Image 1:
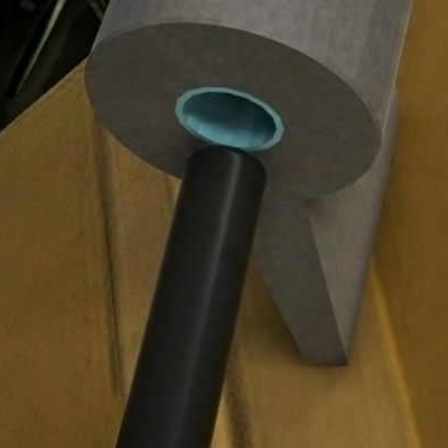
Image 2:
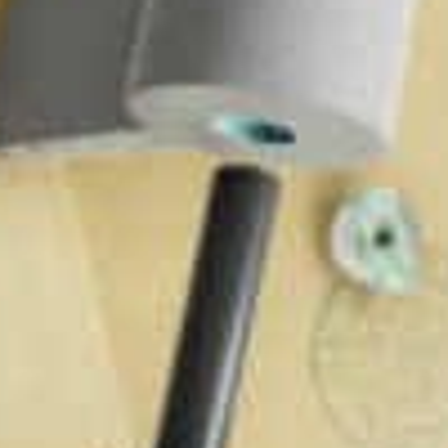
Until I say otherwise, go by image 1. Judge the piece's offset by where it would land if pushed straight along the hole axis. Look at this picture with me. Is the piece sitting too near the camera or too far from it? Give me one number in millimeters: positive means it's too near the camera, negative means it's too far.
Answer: -0.7 mm

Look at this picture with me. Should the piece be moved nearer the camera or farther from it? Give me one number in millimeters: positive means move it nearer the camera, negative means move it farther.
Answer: +0.7 mm

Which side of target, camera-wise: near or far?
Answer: Far.

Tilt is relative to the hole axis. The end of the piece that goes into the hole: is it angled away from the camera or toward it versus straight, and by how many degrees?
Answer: Toward the camera, 3°

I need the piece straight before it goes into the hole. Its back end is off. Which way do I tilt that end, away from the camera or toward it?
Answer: Toward the camera.

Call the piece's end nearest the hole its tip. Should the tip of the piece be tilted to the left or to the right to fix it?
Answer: The tip should be tilted to the right.

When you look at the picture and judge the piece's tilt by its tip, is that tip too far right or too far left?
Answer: The tip is too far left.

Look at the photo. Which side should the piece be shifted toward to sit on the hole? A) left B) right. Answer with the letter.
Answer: A

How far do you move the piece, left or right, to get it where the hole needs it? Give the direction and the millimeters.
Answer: 1.4 mm left

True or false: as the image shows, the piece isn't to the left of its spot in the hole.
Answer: True
